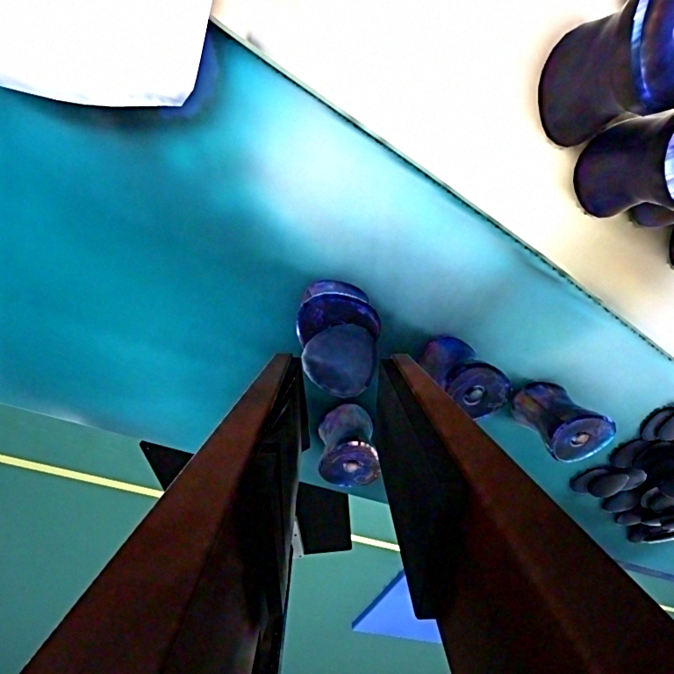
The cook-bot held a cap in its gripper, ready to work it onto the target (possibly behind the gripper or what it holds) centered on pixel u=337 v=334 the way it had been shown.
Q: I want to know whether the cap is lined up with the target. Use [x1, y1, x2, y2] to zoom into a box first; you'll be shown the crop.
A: [250, 250, 440, 440]
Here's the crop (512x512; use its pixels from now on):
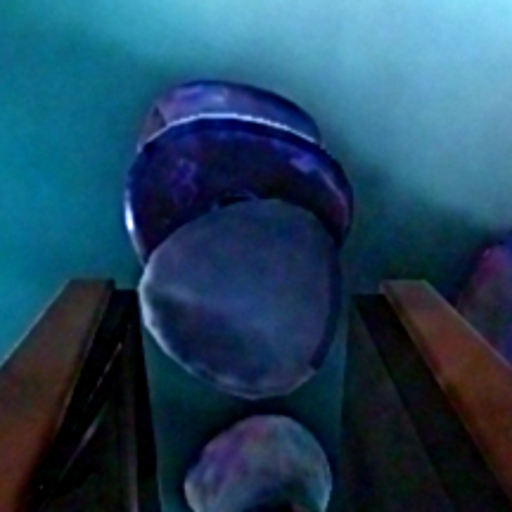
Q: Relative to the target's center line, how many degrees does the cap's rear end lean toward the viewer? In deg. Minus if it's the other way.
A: 16.2
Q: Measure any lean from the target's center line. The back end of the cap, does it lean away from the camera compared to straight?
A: No
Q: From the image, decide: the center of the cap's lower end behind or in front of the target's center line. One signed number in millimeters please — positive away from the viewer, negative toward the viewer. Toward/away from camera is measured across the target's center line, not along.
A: 6.2
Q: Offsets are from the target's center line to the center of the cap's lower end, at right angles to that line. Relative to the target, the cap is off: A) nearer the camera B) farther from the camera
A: B
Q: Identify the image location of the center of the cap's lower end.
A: (246, 296)
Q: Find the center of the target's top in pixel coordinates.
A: (236, 227)
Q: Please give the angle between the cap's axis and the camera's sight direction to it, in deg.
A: 12.9
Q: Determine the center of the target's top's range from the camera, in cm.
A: 6.4 cm
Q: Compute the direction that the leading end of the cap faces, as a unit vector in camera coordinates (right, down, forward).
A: [-0.03, -0.12, 0.99]
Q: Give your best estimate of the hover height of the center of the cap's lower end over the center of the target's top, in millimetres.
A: 3.3
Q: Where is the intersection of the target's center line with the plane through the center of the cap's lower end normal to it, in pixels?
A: (237, 241)
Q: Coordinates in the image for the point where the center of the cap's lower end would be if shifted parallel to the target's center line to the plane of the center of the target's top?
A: (244, 281)
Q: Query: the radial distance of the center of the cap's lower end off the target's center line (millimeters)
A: 6.2
